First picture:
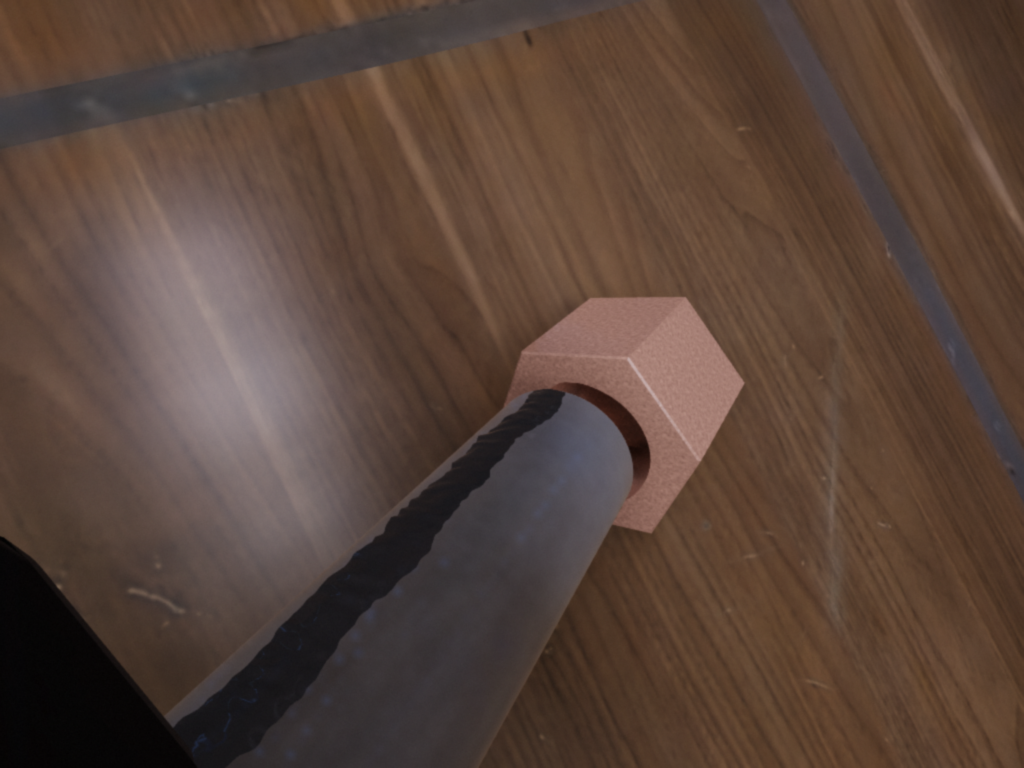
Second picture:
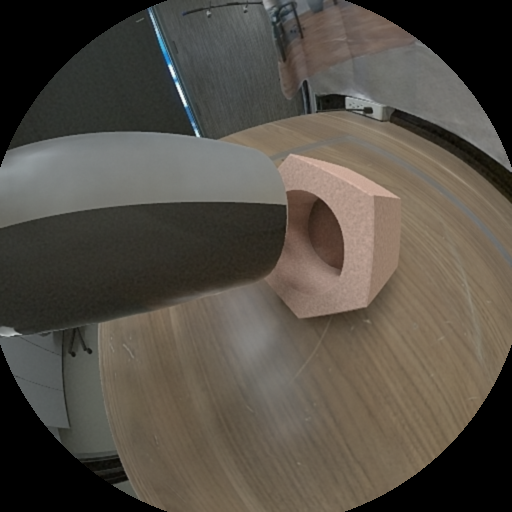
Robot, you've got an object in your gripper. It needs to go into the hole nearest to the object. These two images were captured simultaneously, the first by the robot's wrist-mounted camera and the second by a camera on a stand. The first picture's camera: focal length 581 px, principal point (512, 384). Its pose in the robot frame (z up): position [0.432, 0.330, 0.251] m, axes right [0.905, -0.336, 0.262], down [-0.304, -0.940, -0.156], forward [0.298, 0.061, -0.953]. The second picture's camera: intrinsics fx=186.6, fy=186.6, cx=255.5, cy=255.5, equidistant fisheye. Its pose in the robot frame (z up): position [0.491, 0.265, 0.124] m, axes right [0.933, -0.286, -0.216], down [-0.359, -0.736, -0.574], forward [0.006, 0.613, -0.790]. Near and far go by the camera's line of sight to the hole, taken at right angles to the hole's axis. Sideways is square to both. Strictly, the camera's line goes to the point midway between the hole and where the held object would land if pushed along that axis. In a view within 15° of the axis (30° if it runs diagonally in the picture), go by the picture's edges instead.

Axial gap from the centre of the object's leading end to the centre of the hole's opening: 28 mm

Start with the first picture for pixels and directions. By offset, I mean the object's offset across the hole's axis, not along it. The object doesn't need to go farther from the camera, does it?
Yes, it does.

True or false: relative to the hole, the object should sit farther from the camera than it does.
True
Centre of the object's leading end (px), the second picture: (239, 215)
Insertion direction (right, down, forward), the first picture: [0.54, -0.44, 0.72]
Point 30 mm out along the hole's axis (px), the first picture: (544, 493)
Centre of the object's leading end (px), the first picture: (561, 457)
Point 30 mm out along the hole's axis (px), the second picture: (239, 260)
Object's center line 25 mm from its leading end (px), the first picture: (525, 504)

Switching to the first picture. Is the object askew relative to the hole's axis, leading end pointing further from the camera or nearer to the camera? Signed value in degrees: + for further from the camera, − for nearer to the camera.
+6
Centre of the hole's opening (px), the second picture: (297, 243)
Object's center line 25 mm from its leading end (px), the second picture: (165, 219)
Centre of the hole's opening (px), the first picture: (586, 444)

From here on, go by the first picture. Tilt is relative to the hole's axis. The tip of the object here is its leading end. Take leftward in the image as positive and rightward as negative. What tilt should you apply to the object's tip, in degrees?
-2°

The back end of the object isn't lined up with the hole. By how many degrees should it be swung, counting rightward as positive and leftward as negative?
-2°
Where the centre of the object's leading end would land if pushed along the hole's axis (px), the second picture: (294, 209)
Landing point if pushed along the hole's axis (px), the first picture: (600, 413)
